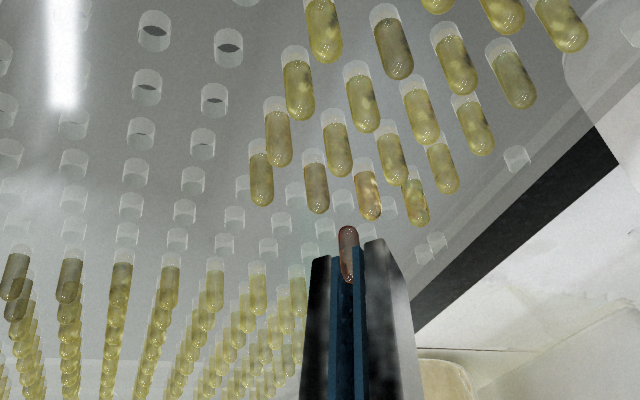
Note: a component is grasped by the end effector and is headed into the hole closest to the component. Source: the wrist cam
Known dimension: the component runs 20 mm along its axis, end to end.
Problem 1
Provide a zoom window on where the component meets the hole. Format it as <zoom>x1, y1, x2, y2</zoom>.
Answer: <zoom>290, 160, 440, 310</zoom>
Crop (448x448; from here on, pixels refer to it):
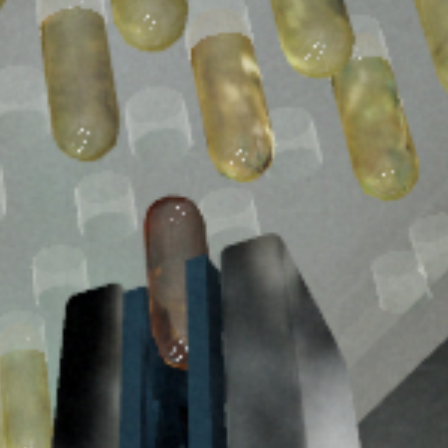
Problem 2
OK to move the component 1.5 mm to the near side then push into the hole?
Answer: No. That move goes the wrong way. Tilt the component's back end 3 deg right and 8 deg to the far side, pivoting on its leading end. Shift the component 1.5 mm to the far side. Then push it straight in.
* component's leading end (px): (171, 202)
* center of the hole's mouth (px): (161, 146)
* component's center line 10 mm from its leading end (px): (179, 280)
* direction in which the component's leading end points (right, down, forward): [-0.04, -0.71, 0.70]
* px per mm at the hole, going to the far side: 5.6
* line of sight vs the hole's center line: 55 deg
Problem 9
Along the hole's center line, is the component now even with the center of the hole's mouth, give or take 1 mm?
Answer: no
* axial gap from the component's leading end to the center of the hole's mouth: 8.0 mm
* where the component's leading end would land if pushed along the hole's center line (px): (160, 138)
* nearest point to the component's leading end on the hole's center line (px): (172, 210)
